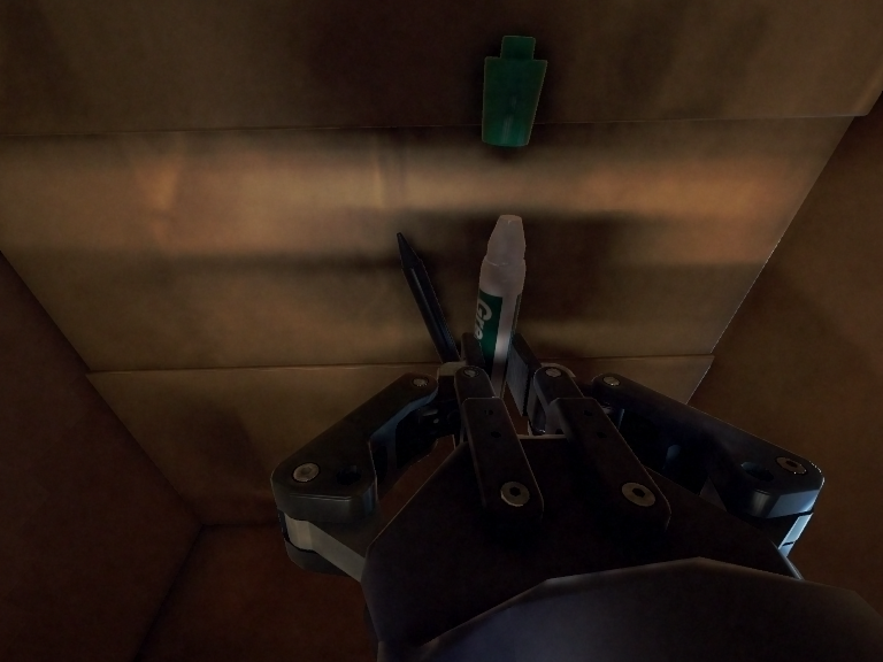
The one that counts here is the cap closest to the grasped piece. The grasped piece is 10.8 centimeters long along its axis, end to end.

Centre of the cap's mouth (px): [504, 141]
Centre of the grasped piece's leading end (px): [510, 217]
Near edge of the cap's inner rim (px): [503, 145]
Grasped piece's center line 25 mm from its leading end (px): [501, 279]
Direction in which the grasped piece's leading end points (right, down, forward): [0.04, -0.84, -0.53]
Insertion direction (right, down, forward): [0.05, -0.78, -0.62]
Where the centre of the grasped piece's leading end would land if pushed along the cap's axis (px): [522, 147]

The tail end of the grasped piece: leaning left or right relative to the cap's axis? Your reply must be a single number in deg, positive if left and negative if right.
-1

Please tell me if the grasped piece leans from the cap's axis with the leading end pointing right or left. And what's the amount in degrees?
1° left

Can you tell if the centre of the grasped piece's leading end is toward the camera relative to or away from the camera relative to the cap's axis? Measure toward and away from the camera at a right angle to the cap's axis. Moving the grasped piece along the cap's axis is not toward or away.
Toward

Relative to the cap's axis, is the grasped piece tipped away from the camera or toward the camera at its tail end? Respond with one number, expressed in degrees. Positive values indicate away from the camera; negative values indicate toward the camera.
-6

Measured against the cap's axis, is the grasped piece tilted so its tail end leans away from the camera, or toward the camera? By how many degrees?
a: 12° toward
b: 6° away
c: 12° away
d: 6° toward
d

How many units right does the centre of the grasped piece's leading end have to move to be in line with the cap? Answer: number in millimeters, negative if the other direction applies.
-6.2

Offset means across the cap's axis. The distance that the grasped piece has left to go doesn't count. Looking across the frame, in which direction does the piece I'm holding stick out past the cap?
To the right.
